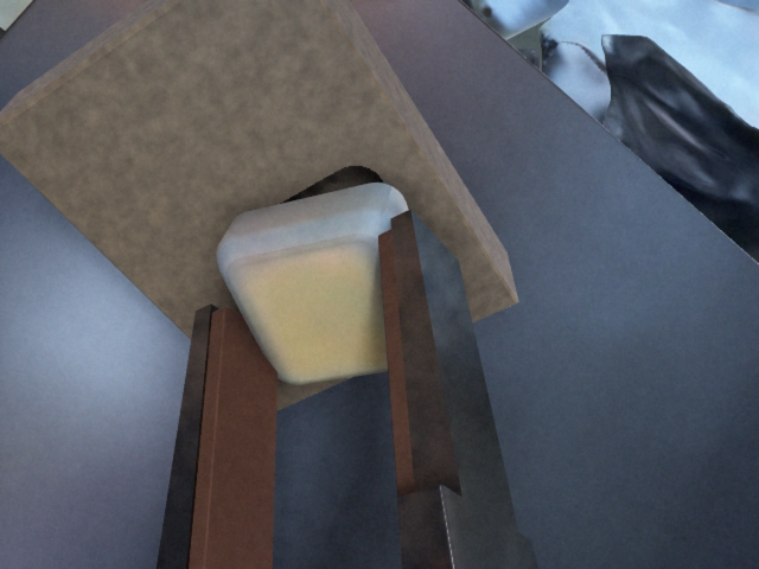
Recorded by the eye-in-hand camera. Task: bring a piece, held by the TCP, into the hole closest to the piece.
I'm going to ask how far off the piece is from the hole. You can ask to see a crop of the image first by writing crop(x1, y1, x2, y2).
crop(140, 20, 540, 420)
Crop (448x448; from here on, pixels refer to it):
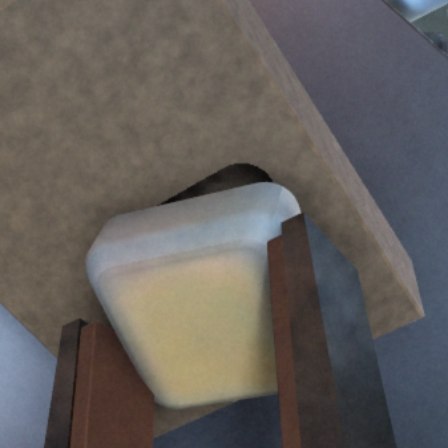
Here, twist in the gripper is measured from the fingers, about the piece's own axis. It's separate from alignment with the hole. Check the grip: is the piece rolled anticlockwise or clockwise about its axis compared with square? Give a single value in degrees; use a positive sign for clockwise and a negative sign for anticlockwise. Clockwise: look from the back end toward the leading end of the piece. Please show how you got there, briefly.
Across its leading end, its midline runs from (132, 301) to (320, 265)
Square in the fingers, that would run from (144, 319) to (310, 244)
So it's rolled about 14° clockwise
Final answer: 14
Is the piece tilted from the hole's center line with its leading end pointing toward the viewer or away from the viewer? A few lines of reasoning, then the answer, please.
If it were straight, the piece would be seen about 37° from end-on
It's seen about 36° from end-on
Its back end leans 37 - 36 = 1° toward the viewer, so its leading end points away from the viewer
Final answer: Away
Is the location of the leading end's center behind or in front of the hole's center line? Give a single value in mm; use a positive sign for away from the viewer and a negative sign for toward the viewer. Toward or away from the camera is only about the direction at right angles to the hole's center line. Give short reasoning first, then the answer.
Leading end at (223, 283), hole at (220, 279)
Gap along the axis ≈ 3.7 mm
Pushed straight in, it lands at (224, 270)
Its miss has a component of 8.7 px toward the viewer
Scale that way ≈ 4.73 px/mm
Offset = 8.7 / 4.73 = 1.8 mm
Final answer: -1.8
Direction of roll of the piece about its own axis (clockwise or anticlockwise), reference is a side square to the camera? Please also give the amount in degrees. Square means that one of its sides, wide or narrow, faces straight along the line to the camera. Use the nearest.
35 degrees anticlockwise
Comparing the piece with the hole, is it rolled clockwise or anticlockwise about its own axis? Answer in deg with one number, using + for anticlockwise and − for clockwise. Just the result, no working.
-14
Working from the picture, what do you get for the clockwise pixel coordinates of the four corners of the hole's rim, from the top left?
(74, 251), (252, 151), (360, 306), (195, 383)
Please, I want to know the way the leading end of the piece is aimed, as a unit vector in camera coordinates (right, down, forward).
[0.14, -0.57, 0.81]
